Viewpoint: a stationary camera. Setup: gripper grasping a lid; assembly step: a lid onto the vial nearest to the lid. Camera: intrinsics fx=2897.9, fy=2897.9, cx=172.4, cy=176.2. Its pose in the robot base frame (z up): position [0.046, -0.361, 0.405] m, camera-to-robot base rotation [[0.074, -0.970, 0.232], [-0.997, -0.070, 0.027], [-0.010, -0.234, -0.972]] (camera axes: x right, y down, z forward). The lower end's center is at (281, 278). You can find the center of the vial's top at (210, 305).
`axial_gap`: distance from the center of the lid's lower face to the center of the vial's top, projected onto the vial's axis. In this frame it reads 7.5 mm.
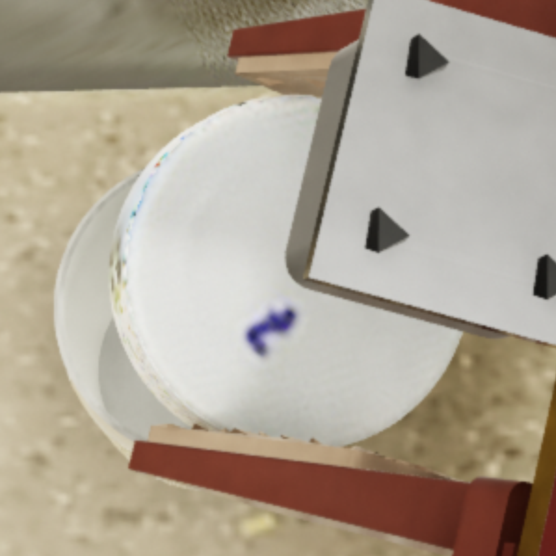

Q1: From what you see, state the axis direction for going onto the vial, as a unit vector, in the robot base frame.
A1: [0.00, 0.00, -1.00]

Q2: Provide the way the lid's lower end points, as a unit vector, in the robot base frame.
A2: [0.09, 0.22, -0.97]

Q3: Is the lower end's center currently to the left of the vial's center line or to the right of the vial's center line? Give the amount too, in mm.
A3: Right, 8.6 mm

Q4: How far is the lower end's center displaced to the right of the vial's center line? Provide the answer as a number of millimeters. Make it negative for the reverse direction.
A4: 8.6

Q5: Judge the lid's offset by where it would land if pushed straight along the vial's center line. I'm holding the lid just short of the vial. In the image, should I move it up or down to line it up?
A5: down

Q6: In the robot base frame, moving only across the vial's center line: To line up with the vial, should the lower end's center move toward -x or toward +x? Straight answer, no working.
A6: -x

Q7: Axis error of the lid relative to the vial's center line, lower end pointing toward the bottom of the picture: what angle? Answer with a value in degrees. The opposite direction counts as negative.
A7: -6

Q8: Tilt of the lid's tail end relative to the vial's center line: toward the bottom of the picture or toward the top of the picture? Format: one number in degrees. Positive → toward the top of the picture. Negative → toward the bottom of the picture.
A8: -6

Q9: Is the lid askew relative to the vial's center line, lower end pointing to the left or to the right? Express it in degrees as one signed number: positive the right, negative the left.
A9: -12

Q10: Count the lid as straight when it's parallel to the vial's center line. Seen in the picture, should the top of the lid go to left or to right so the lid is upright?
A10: left

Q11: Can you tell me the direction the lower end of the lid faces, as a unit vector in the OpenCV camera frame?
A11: [-0.20, 0.12, 0.97]

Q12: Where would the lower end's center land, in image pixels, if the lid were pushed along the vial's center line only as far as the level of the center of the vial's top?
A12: (279, 290)
